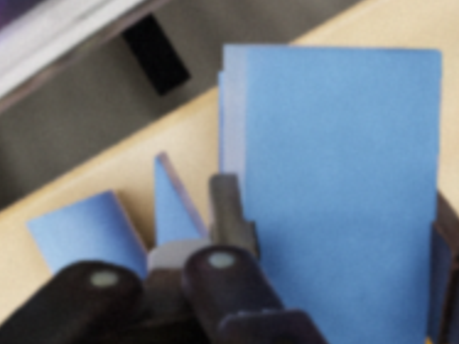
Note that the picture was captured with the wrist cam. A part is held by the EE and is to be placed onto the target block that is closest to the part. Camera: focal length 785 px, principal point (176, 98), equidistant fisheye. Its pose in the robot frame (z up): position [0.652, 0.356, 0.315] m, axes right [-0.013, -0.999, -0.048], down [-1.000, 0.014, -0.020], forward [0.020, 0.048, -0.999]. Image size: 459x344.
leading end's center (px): (288, 180)
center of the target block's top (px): (269, 172)
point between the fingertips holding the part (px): (315, 212)
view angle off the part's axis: 13 degrees
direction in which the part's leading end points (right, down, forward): [0.00, -0.07, 1.00]
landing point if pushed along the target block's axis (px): (270, 164)
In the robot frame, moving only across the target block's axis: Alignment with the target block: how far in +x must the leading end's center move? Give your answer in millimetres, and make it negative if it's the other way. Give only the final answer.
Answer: -3
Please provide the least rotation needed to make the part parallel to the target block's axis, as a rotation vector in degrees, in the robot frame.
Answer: [-3, 5, 0]
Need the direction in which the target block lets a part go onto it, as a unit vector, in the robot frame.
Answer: [0.00, 0.00, -1.00]
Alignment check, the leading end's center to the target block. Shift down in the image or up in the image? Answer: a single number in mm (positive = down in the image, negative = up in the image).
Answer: 3
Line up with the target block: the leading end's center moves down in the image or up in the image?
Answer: down
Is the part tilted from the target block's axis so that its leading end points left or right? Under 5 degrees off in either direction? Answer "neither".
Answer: neither
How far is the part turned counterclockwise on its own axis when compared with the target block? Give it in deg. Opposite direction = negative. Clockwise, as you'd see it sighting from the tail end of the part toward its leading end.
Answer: -1
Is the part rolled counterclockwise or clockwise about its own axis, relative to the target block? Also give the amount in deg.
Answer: clockwise, 1 degree
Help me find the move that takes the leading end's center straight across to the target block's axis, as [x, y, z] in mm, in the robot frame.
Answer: [-3.0, 0.4, 0.0]
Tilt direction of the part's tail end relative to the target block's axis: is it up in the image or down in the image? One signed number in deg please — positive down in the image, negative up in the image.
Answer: 5
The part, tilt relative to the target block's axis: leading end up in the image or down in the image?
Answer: up
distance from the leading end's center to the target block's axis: 3 mm
